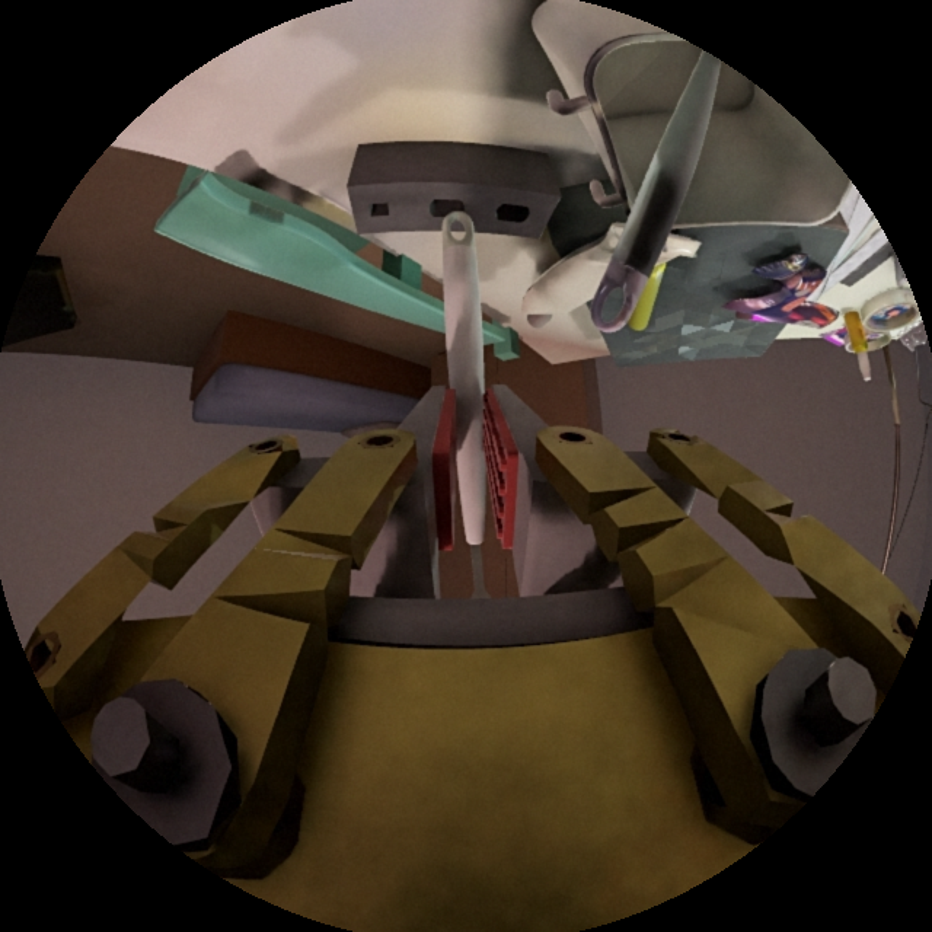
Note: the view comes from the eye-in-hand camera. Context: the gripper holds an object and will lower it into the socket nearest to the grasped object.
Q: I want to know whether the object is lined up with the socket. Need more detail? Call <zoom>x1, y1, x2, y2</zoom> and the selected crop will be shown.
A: <zoom>420, 170, 570, 320</zoom>
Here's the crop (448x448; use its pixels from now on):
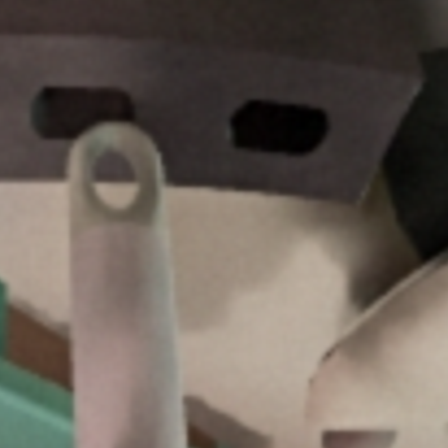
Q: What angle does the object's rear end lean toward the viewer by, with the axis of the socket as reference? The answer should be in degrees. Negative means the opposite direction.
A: -0.6
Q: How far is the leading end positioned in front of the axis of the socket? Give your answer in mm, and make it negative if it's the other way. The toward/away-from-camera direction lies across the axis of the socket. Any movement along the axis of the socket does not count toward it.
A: 7.8
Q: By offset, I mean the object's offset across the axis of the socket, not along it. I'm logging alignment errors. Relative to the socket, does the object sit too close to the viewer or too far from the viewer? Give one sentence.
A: It sits too close to the viewer.
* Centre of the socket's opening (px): (81, 114)
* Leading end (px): (111, 130)
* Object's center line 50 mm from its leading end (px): (129, 405)
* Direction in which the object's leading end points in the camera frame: [-0.05, -1.00, 0.02]
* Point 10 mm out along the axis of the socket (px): (82, 155)
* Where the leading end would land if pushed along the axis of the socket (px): (109, 80)
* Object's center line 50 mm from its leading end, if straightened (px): (123, 403)
